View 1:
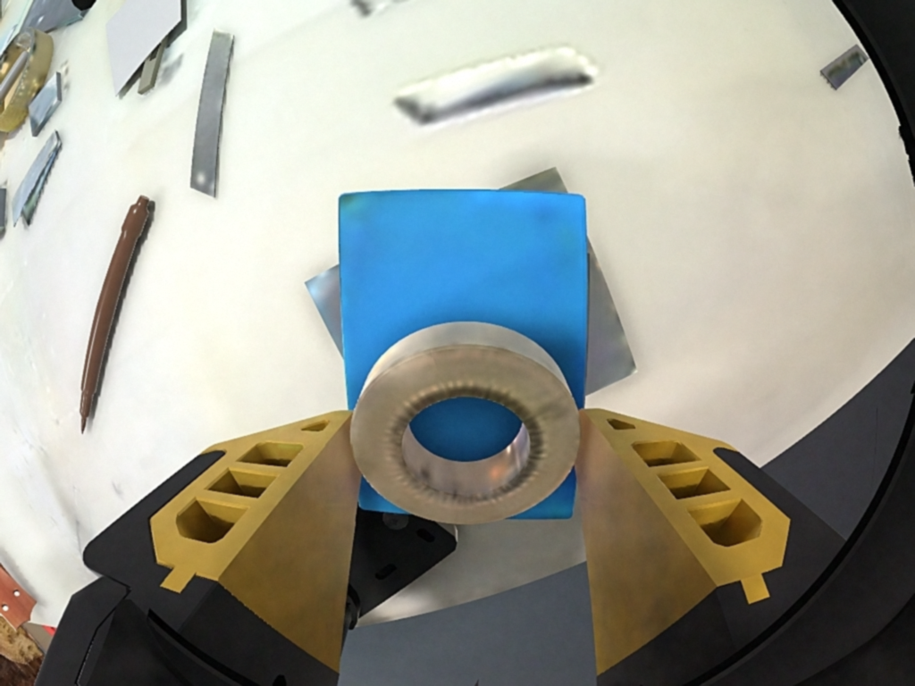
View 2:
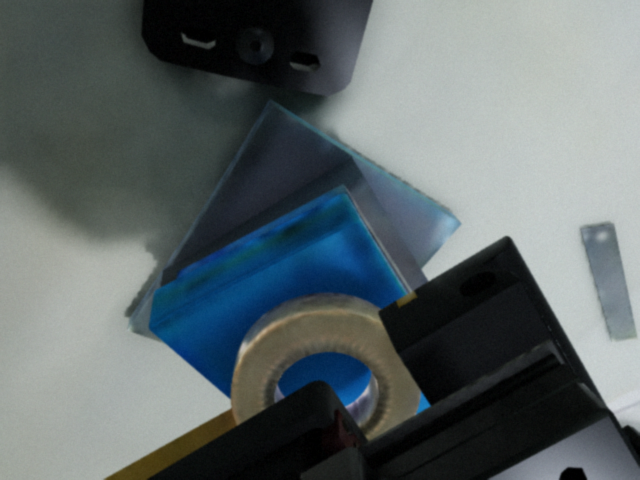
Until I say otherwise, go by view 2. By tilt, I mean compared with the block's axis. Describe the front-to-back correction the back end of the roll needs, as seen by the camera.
Leaning away from the camera
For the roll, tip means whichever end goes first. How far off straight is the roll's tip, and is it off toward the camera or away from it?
13°, away from the camera
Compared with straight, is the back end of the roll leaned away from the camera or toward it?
Toward the camera
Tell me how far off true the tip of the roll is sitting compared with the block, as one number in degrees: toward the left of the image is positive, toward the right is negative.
-4°
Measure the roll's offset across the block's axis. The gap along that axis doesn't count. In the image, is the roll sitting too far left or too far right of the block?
Left
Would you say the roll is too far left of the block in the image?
Yes
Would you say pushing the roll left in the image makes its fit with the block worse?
Yes
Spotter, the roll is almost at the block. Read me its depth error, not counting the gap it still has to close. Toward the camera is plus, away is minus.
+9 mm
